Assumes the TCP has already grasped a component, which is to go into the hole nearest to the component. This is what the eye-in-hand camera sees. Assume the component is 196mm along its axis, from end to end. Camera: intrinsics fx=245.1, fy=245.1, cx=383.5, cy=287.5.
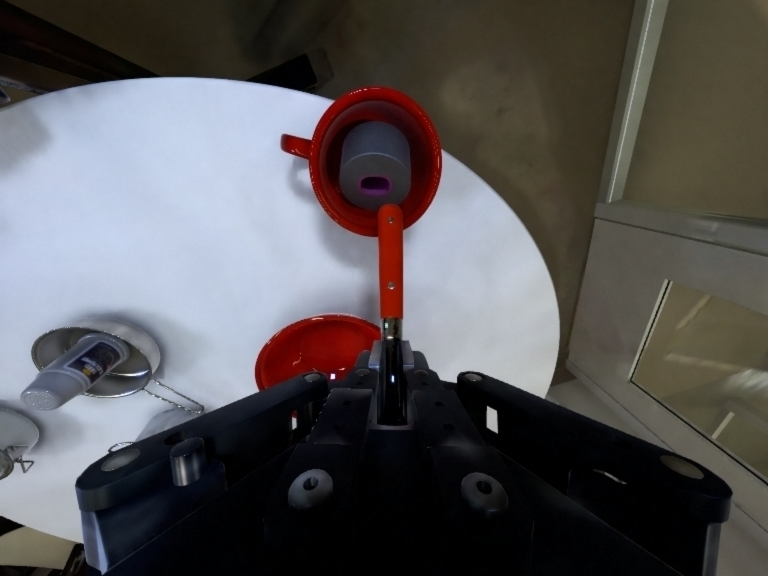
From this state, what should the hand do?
Move the component 11.3 mm to the left and 7.5 mm nearer to the camera. Then push it straight in.
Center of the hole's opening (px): (375, 186)
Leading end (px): (390, 206)
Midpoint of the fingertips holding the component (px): (391, 356)
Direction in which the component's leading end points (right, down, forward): [0.00, -0.91, 0.42]
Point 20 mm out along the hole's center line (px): (374, 207)
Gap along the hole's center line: 11.9 mm
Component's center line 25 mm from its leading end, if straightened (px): (390, 233)
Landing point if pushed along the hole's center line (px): (390, 194)
